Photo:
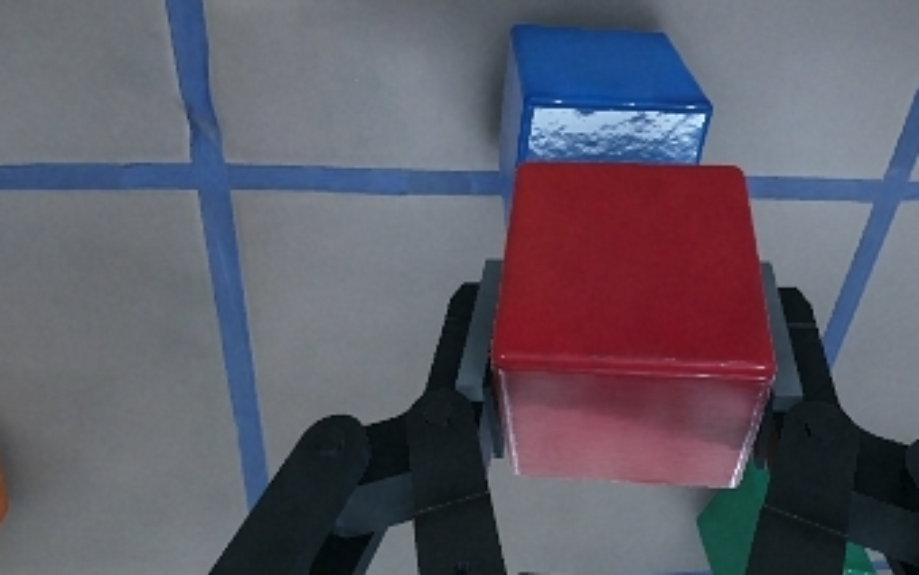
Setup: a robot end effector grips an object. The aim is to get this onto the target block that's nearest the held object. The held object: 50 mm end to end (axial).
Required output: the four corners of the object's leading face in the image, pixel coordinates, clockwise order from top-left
(517, 155), (743, 160), (717, 292), (530, 285)
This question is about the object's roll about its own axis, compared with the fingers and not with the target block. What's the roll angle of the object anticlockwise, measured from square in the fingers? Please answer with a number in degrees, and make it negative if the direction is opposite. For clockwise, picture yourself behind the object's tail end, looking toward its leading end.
-2.8
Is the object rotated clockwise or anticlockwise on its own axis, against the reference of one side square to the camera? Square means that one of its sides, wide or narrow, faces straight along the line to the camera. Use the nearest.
Clockwise
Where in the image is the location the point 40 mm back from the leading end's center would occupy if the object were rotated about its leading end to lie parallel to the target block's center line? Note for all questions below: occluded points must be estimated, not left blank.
(668, 356)
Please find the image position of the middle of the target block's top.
(608, 183)
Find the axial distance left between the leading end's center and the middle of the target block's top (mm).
22.3 mm
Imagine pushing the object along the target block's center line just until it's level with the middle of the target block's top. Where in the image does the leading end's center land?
(608, 177)
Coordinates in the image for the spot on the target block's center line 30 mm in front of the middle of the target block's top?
(632, 256)
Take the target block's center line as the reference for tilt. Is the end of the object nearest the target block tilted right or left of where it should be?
right
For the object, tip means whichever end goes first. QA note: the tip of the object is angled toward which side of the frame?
Right
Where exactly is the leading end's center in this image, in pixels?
(625, 229)
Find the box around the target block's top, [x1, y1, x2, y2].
[509, 98, 716, 257]
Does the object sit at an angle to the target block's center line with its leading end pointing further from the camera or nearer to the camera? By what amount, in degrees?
Nearer, 9.6 deg
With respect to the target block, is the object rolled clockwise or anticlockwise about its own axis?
Anticlockwise
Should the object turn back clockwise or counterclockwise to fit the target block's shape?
clockwise
